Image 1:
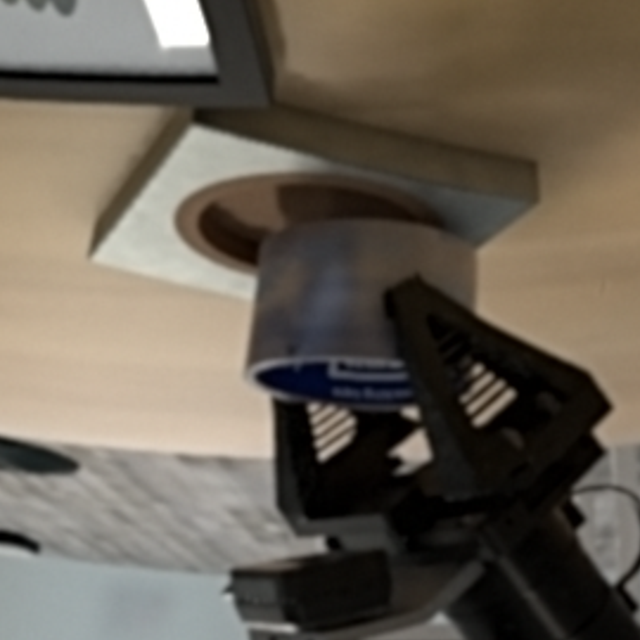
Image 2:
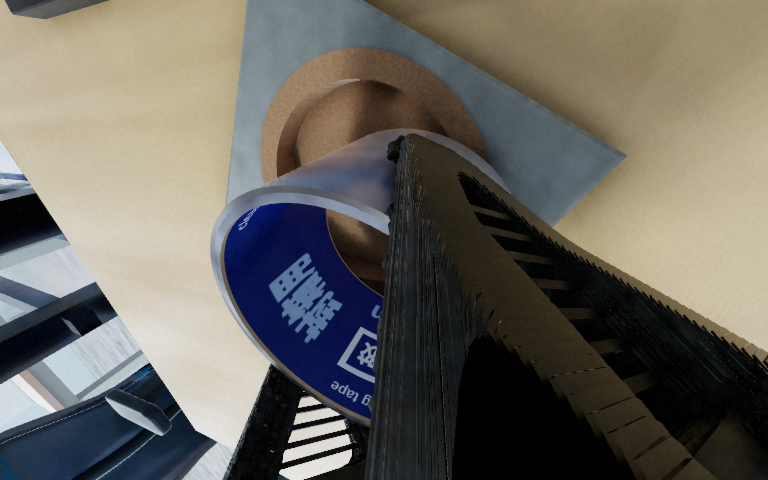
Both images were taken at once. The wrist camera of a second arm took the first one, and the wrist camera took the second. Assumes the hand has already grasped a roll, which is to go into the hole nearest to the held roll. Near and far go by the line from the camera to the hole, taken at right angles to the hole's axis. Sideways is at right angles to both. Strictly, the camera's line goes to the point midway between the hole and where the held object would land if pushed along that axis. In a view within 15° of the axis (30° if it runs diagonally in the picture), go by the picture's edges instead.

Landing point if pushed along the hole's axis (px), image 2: x=410, y=233
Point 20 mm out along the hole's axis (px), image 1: x=305, y=280
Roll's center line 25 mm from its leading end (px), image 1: x=364, y=317
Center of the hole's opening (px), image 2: x=360, y=196
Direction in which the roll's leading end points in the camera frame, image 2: [0.40, -0.50, 0.76]
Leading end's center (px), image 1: x=369, y=258
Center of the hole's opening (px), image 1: x=309, y=233
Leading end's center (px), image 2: x=407, y=238
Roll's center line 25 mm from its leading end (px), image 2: x=381, y=275
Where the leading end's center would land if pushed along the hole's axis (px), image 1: x=369, y=248
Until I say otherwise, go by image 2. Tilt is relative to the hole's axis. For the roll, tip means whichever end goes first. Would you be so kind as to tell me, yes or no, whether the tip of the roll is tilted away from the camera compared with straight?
No
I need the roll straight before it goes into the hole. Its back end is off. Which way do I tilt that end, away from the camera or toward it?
Toward the camera.
